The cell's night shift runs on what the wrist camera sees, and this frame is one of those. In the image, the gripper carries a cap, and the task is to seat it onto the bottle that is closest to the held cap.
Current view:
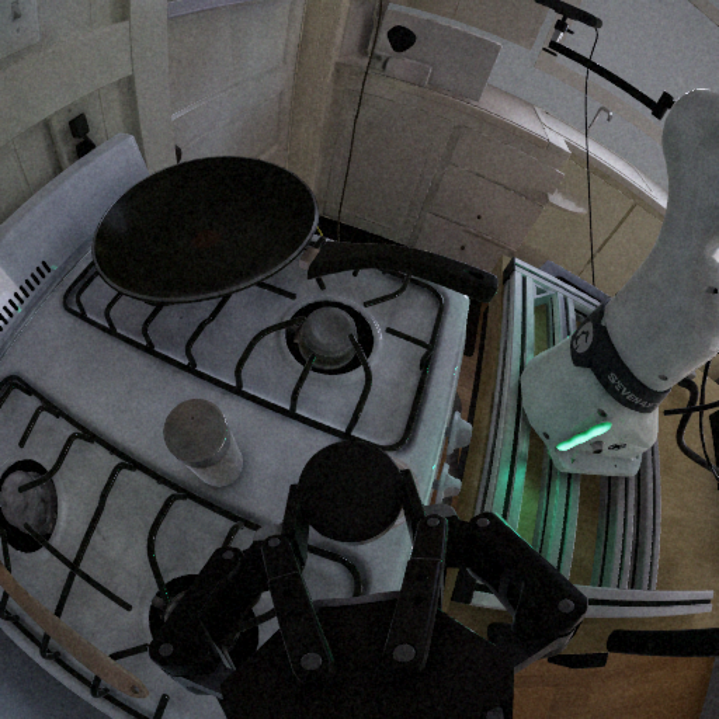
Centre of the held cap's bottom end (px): x=352, y=497
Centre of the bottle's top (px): x=389, y=486
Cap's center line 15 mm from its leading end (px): x=350, y=490
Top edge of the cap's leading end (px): x=352, y=451
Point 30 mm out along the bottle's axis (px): x=405, y=475
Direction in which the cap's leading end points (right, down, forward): [0.04, 0.56, 0.83]
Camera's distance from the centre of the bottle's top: 20.7 cm
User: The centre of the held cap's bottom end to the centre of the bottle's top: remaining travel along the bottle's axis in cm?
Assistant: Unclear from this far: roughly 0.70 to 2.90 cm. A closer look would help.
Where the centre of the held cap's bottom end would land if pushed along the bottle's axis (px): x=347, y=502
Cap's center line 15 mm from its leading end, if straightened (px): x=357, y=492
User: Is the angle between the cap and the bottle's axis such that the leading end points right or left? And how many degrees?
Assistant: Right, 13°
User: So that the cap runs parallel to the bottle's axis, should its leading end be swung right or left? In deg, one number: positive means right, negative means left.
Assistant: -13
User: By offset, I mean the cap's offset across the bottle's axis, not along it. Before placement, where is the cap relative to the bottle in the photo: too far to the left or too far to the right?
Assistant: It's too far to the left.
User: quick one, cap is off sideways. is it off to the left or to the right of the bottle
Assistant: to the left
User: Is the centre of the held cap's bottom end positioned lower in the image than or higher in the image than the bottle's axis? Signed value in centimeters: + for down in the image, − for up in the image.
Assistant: 0.96
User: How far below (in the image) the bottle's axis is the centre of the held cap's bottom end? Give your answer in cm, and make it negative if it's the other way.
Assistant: 0.96
